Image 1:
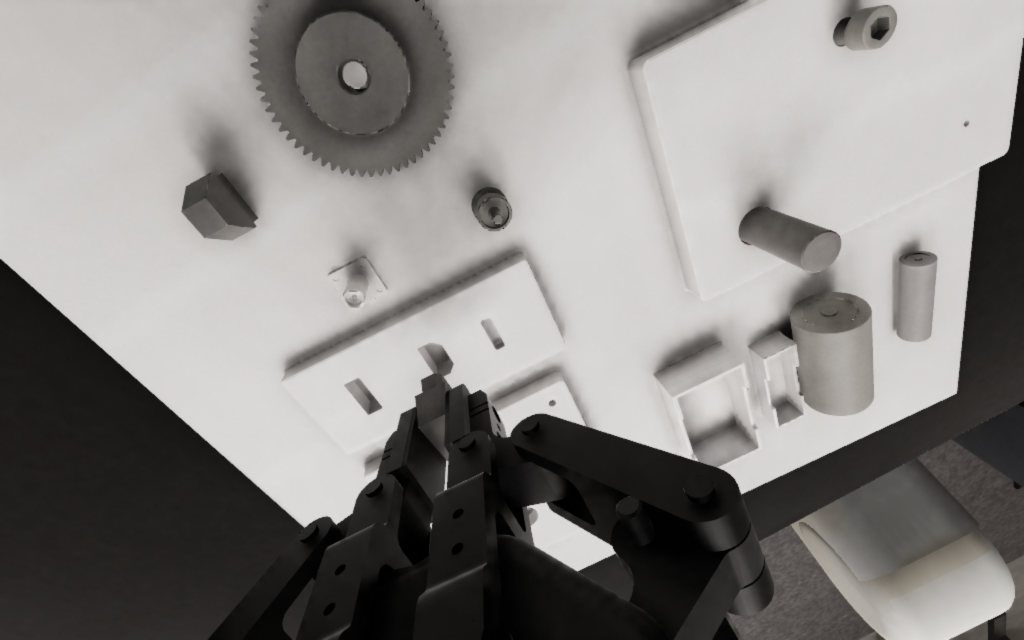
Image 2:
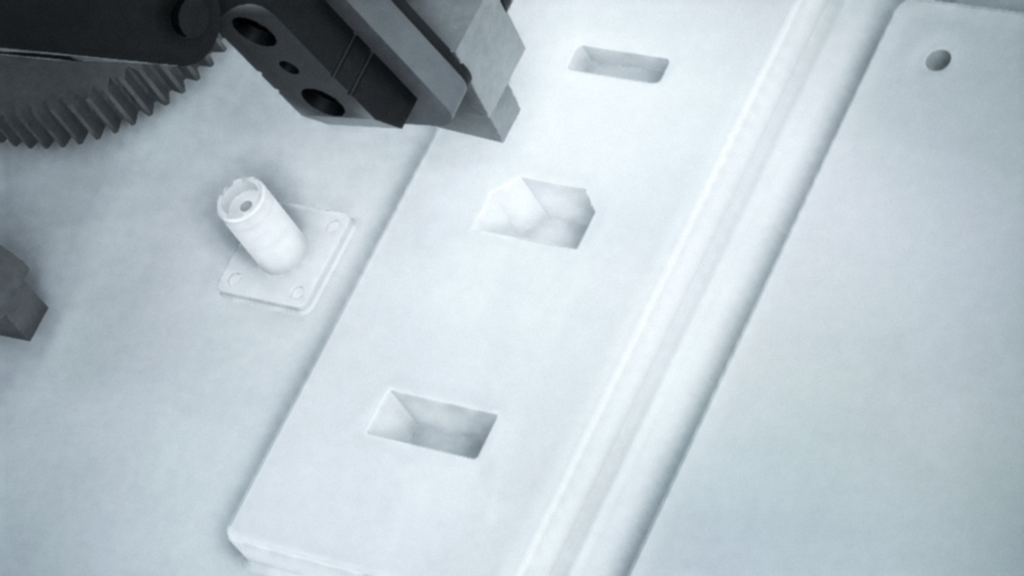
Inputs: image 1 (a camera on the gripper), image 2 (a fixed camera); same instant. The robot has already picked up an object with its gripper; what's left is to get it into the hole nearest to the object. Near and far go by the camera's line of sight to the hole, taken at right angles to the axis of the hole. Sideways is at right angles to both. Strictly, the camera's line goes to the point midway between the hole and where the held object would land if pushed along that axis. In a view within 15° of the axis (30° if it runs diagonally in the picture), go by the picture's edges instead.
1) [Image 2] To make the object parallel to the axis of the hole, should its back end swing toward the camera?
No

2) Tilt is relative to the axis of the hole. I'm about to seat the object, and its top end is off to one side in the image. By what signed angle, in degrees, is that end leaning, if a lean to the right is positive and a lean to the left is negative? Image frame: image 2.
4°

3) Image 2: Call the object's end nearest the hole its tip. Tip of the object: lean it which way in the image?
Right

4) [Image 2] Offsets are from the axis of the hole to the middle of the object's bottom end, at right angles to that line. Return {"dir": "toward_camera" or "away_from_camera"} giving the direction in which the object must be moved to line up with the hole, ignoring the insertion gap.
{"dir": "toward_camera"}

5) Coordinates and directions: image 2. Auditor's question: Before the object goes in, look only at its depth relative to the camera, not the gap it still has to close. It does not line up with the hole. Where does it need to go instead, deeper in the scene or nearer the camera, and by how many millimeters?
Nearer the camera, 1.7 mm
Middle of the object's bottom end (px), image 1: (440, 388)
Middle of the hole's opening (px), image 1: (437, 359)
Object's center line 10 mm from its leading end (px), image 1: (443, 406)
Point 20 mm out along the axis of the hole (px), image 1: (439, 385)
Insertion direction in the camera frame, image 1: [-0.19, -0.45, 0.87]
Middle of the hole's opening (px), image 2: (537, 210)
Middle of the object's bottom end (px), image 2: (465, 108)
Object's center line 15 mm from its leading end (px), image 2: (432, 47)
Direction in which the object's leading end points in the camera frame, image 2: [0.29, 0.52, 0.80]
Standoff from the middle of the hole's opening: 24.7 mm
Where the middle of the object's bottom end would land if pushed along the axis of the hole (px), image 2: (531, 204)
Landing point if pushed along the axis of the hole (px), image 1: (437, 356)
